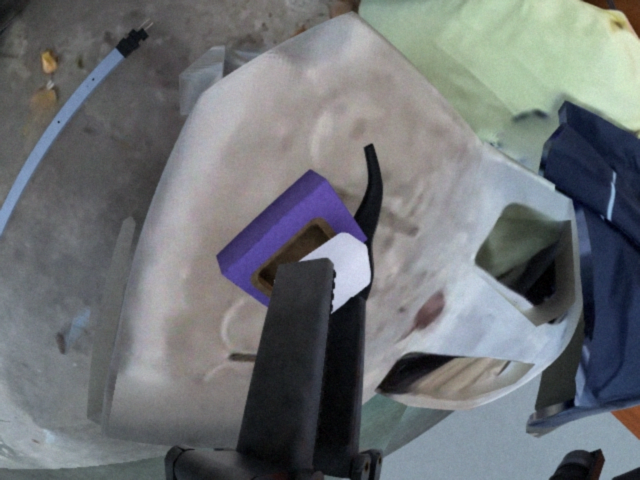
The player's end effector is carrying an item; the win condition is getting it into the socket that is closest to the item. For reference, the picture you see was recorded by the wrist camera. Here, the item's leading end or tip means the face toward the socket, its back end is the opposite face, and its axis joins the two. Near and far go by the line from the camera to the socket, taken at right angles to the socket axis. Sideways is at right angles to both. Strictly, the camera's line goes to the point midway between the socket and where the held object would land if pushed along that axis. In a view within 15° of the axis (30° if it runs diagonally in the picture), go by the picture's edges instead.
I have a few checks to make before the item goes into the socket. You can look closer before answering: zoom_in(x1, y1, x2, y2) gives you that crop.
zoom_in(190, 130, 370, 310)
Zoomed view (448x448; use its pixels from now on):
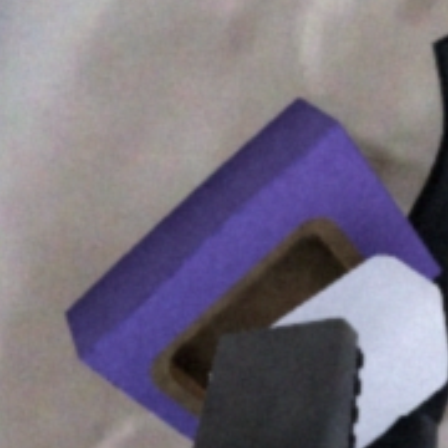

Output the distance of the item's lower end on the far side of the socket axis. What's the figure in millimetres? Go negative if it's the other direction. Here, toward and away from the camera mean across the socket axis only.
-7.3

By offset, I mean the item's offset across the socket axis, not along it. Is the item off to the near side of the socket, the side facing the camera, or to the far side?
near

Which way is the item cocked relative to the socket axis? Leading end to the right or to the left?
left

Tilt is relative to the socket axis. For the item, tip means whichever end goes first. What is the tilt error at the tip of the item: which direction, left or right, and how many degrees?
Left, 7°

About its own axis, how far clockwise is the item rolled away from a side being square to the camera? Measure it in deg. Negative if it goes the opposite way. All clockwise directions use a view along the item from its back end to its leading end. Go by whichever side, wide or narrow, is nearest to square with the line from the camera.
18

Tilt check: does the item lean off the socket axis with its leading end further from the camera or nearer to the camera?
nearer

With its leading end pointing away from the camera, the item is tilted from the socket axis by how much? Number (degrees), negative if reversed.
-7

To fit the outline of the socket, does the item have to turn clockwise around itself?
no

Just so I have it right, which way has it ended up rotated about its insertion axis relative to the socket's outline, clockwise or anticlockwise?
Clockwise
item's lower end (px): [311, 352]
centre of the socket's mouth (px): [273, 334]
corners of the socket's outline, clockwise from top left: [157, 367], [314, 224], [379, 303], [238, 430]
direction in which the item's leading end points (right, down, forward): [-0.58, -0.45, 0.68]
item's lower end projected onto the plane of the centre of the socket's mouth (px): [270, 300]
